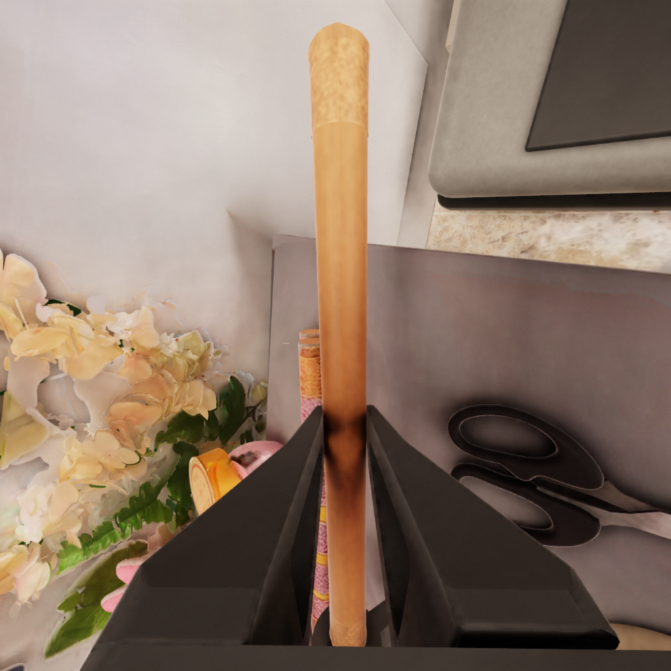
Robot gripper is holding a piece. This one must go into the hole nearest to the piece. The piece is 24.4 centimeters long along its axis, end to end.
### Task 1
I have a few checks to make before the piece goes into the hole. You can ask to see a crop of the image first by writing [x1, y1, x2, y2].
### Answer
[260, 481, 450, 671]
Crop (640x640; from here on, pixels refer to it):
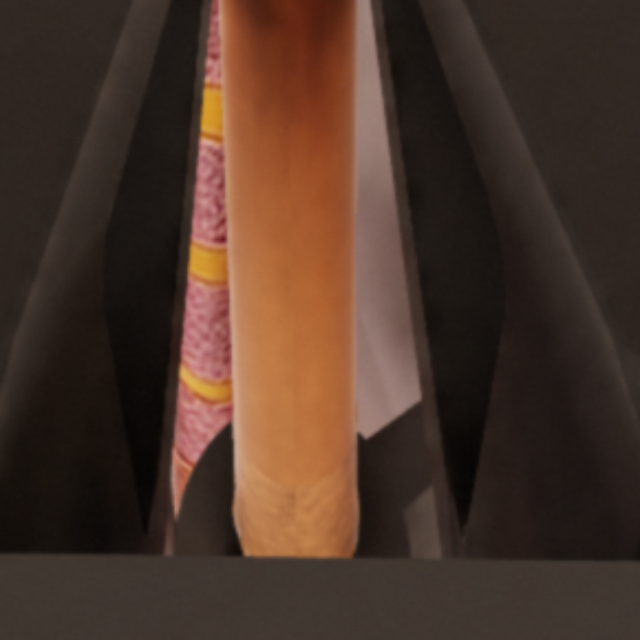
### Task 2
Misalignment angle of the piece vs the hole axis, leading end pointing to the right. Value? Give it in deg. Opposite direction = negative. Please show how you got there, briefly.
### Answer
Leading end at (296, 518)
50 mm back along its center line: (291, 260)
If it were straight, that would be at (293, 254)
The difference has a component of 1.6 px to the left
At about 7.22 px/mm, that's 1.6 / 7.22 = 0.2 mm
Its back end leans asin(0.2 / 50) = 0° that way
Answer: 0
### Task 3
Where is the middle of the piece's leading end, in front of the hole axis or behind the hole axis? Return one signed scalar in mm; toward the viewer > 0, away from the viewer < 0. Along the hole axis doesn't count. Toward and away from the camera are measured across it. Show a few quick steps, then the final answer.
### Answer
Leading end at (296, 518), hole at (291, 540)
Gap along the axis ≈ 0.6 mm
Pushed straight in, it lands at (296, 521)
Its miss has a component of 18.9 px away from the viewer
Scale that way ≈ 8.96 px/mm
Offset = 18.9 / 8.96 = 2.1 mm
Answer: -2.1
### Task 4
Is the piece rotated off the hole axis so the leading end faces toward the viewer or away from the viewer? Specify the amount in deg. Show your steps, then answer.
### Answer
If it were straight, the piece would be seen about 29° from end-on
It's seen about 28° from end-on
Its back end leans 29 - 28 = 1° toward the viewer, so its leading end points away from the viewer
Answer: 1° away
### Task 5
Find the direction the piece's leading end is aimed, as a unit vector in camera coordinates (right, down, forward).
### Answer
[0.02, 0.97, 0.23]
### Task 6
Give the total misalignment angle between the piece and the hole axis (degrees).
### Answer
1
